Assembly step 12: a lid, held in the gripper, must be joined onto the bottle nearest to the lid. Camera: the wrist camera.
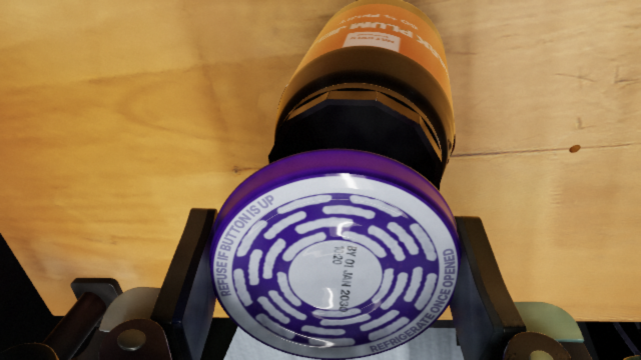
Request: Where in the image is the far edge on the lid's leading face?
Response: [316, 336]
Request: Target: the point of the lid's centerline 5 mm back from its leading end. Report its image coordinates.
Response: [335, 267]
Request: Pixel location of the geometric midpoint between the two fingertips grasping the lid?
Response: [335, 220]
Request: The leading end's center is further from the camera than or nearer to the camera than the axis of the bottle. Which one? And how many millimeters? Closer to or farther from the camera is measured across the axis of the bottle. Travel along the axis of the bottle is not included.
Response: further, 0.5 mm
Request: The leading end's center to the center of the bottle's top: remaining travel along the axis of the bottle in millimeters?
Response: 39.1 mm
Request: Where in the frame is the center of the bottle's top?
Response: [352, 179]
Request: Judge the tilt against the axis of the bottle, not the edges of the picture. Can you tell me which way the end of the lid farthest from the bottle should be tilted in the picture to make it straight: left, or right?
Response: Left
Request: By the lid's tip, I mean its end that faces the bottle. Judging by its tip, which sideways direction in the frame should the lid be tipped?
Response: Right
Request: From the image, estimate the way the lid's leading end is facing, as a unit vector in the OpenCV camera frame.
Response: [0.00, -0.53, 0.85]
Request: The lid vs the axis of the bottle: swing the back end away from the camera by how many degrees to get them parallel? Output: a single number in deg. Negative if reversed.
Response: +2
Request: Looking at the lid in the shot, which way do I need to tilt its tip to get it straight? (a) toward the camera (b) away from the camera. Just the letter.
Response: a
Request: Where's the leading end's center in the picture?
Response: [334, 255]
